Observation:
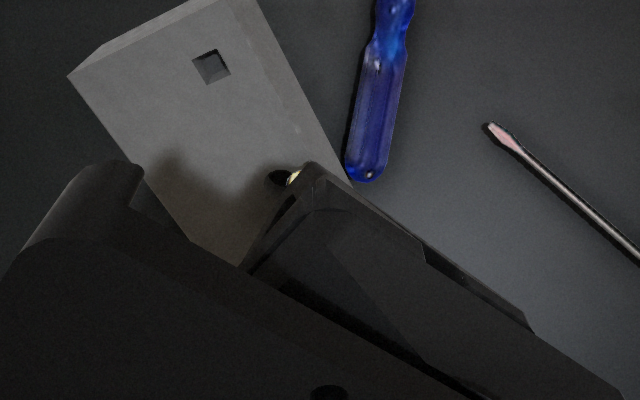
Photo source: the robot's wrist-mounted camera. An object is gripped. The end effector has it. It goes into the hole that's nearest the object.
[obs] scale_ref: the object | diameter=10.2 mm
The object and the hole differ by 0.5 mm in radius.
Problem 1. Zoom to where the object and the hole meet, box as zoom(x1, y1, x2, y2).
zoom(230, 110, 390, 270)
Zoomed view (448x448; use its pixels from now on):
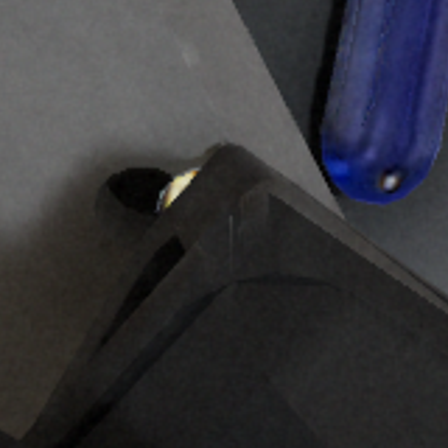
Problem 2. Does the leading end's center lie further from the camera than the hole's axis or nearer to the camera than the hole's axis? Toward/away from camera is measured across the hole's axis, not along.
Nearer
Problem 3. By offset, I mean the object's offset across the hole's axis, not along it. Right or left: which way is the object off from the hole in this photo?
It's off to the right.
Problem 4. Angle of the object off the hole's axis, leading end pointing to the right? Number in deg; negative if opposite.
-8
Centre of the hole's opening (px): (145, 211)
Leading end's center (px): (204, 203)
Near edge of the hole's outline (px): (153, 167)
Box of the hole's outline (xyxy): [94, 167, 197, 253]
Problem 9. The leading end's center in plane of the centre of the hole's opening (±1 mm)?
Yes
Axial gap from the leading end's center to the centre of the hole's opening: 1 mm
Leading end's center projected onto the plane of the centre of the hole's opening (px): (204, 199)
